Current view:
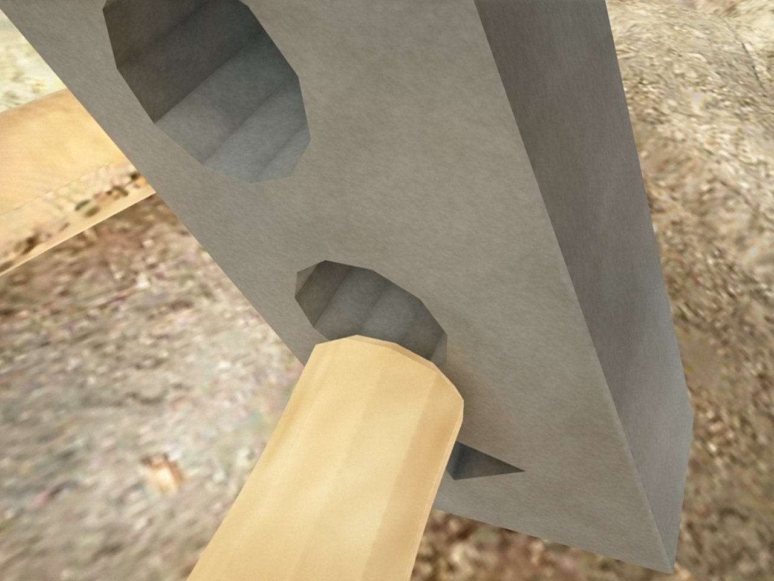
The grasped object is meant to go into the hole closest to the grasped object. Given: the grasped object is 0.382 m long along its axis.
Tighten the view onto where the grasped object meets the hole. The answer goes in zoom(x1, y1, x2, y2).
zoom(210, 101, 690, 581)
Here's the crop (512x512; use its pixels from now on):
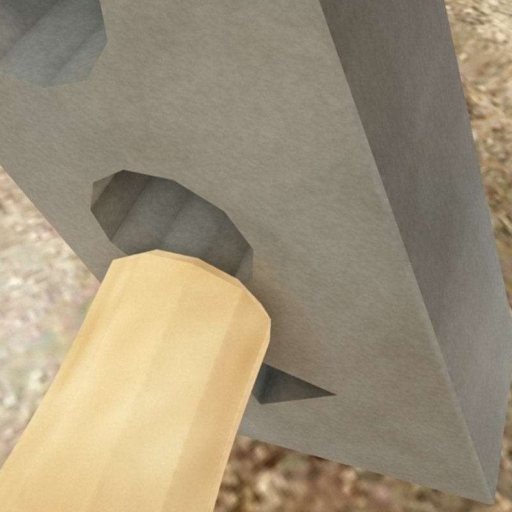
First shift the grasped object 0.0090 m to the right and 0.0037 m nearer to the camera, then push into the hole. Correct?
Not yet. That move goes the wrong way. Tilt the grasped object's rear end 4.0° to the left, pivoting on its leading end. Shift the grasped object 0.0090 m to the left and 0.0037 m nearer to the camera. Then guide it straight in.
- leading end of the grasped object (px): (193,292)
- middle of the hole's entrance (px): (169,236)
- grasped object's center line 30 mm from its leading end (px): (127,449)
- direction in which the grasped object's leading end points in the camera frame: [0.36, -0.77, 0.53]
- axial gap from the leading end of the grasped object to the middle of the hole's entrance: 0.0061 m
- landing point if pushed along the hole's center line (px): (206,267)
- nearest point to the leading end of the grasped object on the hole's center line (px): (155,261)
